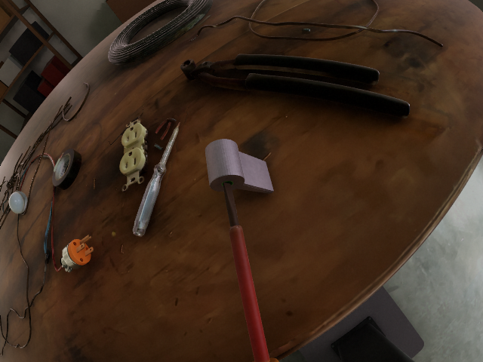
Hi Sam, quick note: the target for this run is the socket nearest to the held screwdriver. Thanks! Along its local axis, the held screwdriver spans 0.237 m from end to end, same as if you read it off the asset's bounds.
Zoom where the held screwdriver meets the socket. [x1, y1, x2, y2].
[170, 150, 270, 250]
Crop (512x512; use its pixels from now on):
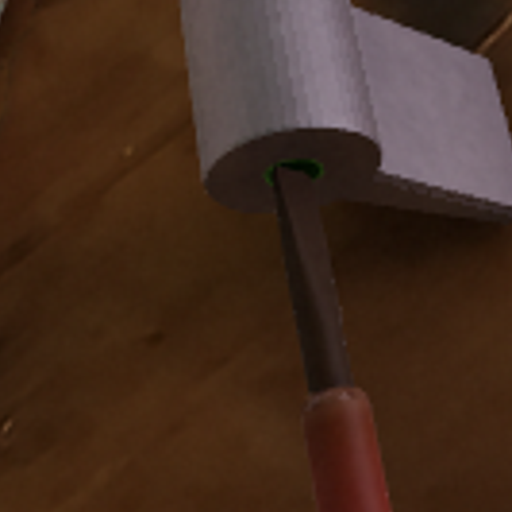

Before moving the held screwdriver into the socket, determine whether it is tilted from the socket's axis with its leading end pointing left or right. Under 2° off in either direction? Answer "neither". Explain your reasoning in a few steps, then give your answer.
Leading end at x=290, y=171
30 mm back along its center line: x=331, y=388
If it were straight, that would be at x=330, y=388
The difference has a component of 0.9 px right
At about 8.19 px/mm, that's 0.9 / 8.19 = 0.1 mm
Its back end leans asin(0.1 / 30) = 0° that way
Final answer: neither

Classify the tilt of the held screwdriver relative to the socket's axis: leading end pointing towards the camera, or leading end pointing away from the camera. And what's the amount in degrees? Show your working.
If it were straight, the held screwdriver would be seen about 63° from end-on
It's seen about 63° from end-on
Its back end leans 63 - 63 = 0°
Final answer: 0°

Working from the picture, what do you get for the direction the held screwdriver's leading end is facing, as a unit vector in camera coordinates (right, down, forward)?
[-0.19, -0.87, 0.45]

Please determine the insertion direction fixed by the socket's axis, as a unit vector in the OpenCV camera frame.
[-0.18, -0.87, 0.45]

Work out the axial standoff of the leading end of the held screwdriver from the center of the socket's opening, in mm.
1.2 mm

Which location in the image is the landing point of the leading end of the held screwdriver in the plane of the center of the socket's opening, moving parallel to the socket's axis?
x=289, y=163

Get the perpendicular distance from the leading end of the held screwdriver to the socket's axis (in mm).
2.9 mm
